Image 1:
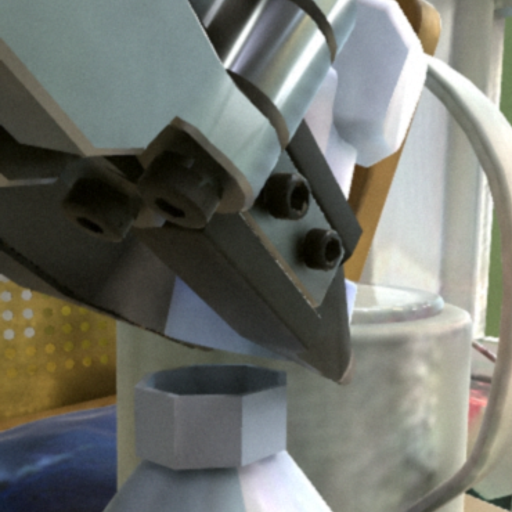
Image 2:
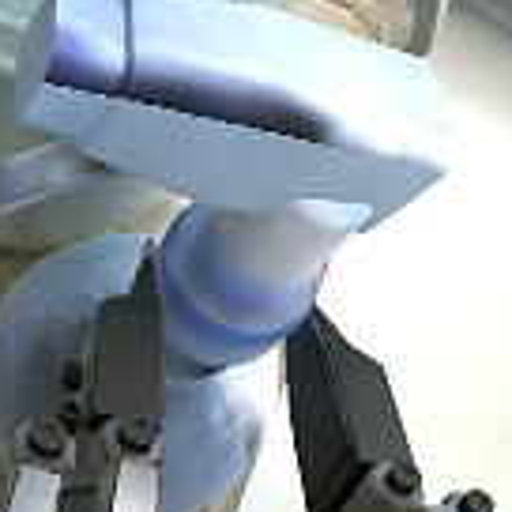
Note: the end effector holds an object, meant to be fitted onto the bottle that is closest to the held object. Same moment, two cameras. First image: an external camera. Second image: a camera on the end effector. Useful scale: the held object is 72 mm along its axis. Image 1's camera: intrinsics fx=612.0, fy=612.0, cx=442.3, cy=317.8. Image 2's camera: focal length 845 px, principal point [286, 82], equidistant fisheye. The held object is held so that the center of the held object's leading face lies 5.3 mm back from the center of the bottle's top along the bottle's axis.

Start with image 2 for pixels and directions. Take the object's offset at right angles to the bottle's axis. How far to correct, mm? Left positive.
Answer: 5 mm

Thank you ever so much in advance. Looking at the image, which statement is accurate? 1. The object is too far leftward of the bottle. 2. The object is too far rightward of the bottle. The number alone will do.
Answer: 2

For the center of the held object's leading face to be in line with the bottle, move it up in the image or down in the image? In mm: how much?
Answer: down, 5 mm

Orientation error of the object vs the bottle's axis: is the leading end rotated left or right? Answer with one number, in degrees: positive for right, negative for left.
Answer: -6

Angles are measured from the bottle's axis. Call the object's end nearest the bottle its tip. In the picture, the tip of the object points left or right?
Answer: left

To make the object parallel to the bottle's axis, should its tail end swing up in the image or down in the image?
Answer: down

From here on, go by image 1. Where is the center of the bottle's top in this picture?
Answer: [215, 378]

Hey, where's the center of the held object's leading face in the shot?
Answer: [256, 348]

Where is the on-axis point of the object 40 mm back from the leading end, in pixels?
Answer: [299, 142]

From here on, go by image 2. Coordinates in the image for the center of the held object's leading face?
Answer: [217, 294]

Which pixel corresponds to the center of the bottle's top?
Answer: [187, 322]

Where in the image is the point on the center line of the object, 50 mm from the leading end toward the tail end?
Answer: [321, 170]

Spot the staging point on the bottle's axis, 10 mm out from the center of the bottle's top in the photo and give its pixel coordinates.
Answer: [197, 312]

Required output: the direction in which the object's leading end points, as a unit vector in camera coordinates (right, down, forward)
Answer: [-0.40, 0.60, 0.69]

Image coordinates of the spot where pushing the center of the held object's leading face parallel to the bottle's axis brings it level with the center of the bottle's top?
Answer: [211, 300]

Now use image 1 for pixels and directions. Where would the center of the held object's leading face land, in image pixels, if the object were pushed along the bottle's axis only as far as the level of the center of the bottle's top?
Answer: [256, 375]
